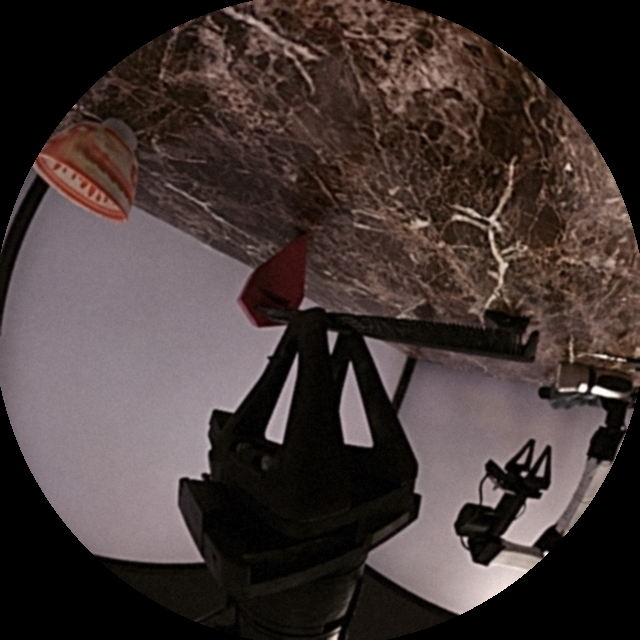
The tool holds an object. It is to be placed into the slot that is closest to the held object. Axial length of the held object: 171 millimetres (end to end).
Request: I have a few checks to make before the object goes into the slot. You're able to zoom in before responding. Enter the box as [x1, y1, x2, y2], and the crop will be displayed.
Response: [210, 240, 320, 350]
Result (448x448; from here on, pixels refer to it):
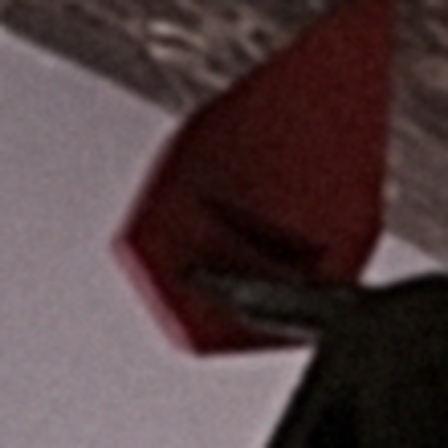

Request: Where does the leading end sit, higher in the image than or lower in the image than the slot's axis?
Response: Lower

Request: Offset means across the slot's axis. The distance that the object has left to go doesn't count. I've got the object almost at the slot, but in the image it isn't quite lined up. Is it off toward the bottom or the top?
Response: bottom

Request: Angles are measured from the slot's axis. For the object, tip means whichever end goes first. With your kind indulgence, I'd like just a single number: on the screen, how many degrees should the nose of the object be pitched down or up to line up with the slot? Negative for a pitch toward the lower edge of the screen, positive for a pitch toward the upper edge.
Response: -2°

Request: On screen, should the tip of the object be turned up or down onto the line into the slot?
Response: down
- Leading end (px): (222, 298)
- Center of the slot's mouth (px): (260, 233)
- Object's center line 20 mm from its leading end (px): (264, 302)
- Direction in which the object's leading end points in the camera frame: [-0.59, -0.07, 0.80]

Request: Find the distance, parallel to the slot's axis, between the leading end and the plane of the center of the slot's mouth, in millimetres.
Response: Can't tell exactly at this size: probably 0 to 6 mm. A closer look would help.
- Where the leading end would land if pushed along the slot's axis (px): (219, 297)
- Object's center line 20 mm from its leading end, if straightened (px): (247, 299)
